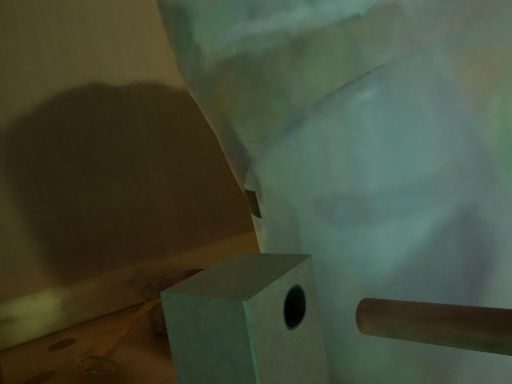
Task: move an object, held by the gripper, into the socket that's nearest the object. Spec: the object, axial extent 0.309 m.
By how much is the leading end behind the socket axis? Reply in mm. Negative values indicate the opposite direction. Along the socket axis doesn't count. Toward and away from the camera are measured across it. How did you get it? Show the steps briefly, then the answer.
Leading end at x=358, y=316, socket at x=295, y=307
Gap along the axis ≈ 23.8 mm
Pushed straight in, it lands at x=289, y=308
Its miss has a component of 5.5 px toward the viewer
Scale that way ≈ 1.44 px/mm
Offset = 5.5 / 1.44 = 3.8 mm
So: -3.8

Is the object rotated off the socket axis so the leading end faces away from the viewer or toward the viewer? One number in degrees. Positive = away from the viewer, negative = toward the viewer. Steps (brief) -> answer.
Leading end at x=358, y=316
30 mm back along its center line: x=470, y=326
If it were straight, that would be at x=470, y=328
The difference has a component of 0.2 px away from the viewer
At about 0.54 px/mm, that's 0.2 / 0.54 = 0.4 mm
Its tail end leans asin(0.4 / 30) = 1° that way, so its leading end points toward the viewer
So: -1
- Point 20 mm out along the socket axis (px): x=351, y=313
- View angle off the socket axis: 61°
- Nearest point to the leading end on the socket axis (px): x=363, y=314
